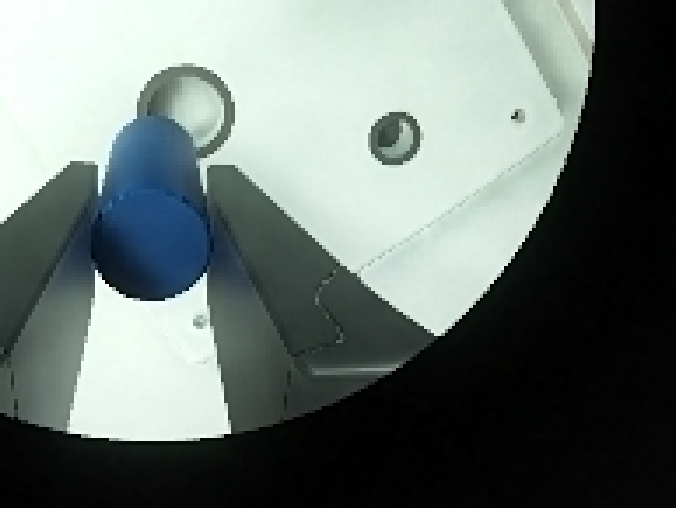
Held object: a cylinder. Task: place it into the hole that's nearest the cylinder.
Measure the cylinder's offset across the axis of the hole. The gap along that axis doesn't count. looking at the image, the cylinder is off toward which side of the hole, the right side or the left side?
the left side

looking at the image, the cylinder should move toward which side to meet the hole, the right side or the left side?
the right side

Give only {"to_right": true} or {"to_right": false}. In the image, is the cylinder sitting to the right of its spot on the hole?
{"to_right": false}

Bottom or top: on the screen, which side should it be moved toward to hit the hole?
top

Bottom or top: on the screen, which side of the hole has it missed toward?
bottom
